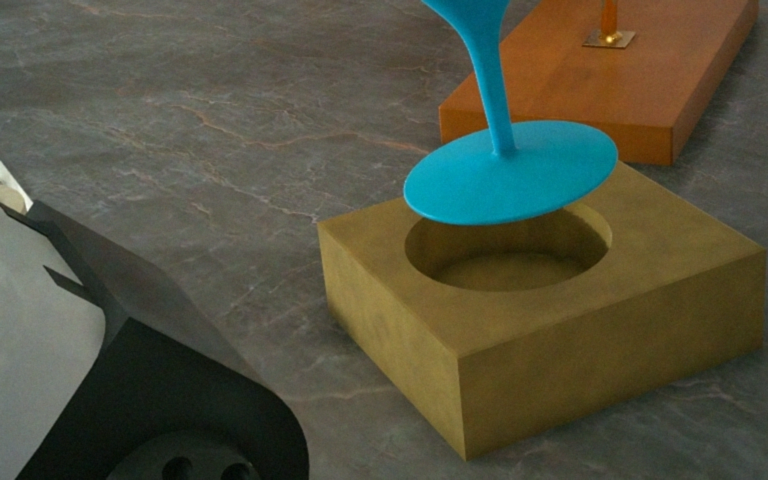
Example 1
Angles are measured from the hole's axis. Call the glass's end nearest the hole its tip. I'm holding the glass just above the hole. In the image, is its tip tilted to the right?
Yes
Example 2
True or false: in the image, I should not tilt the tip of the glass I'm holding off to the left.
False
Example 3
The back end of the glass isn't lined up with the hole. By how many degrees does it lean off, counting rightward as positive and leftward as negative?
-8°
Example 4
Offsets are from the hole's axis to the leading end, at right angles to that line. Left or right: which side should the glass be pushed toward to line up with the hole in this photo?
left
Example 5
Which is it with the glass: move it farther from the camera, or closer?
Move it farther from the camera, 24 mm.
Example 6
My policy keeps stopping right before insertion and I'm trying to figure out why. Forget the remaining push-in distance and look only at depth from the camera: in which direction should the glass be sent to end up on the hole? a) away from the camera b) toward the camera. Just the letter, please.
a
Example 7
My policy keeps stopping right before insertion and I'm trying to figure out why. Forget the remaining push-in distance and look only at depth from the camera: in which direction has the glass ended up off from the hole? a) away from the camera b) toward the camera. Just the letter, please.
b
